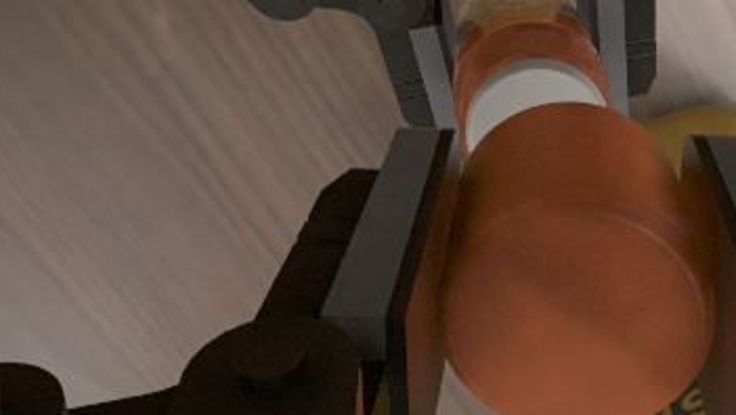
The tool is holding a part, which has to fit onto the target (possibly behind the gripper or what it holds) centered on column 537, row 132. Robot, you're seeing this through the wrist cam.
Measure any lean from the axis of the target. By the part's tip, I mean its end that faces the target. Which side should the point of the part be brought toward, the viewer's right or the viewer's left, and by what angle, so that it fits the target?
The viewer's left, 4°
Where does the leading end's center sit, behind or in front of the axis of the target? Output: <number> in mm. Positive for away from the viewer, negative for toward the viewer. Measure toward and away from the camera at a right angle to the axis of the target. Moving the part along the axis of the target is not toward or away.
-1
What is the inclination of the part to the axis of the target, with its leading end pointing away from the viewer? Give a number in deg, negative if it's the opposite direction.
-1
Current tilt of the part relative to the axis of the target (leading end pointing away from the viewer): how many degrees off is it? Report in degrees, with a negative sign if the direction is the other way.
-1
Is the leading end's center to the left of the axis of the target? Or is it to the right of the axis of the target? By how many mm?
Right, 2 mm
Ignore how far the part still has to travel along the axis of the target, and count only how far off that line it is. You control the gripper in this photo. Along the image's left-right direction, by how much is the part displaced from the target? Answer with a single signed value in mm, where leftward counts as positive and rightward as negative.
-2 mm
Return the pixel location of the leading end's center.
[568, 204]
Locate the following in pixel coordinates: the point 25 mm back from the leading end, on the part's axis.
[575, 329]
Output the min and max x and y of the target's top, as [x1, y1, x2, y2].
[465, 63, 609, 199]
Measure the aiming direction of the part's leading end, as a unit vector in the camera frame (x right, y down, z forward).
[0.04, -0.29, 0.96]
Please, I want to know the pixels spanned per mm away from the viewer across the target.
6.0
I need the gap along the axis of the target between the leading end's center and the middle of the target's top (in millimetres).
29 mm
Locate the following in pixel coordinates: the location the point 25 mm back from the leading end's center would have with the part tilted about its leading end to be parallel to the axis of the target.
[594, 322]
